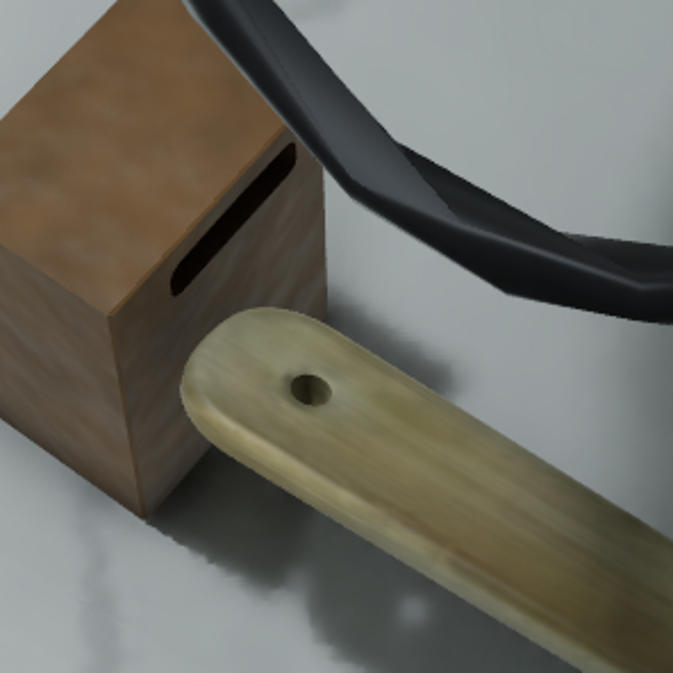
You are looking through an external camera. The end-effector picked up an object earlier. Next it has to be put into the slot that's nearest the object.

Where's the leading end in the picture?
[205, 341]
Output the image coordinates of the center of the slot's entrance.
[234, 218]
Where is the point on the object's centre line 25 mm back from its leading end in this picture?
[345, 431]
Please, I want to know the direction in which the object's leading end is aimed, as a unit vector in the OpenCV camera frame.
[-0.80, -0.51, 0.31]
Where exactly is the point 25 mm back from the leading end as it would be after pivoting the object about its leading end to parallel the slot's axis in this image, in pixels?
[340, 432]
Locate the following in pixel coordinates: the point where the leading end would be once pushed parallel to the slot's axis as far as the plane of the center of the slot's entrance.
[171, 319]
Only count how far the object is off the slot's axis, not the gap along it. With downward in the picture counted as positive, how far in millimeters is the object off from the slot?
+17.7 mm
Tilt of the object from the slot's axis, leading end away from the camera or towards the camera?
towards
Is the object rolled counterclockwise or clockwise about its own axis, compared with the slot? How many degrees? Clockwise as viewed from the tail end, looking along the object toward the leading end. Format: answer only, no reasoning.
19° clockwise
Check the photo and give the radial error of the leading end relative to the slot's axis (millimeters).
17.7
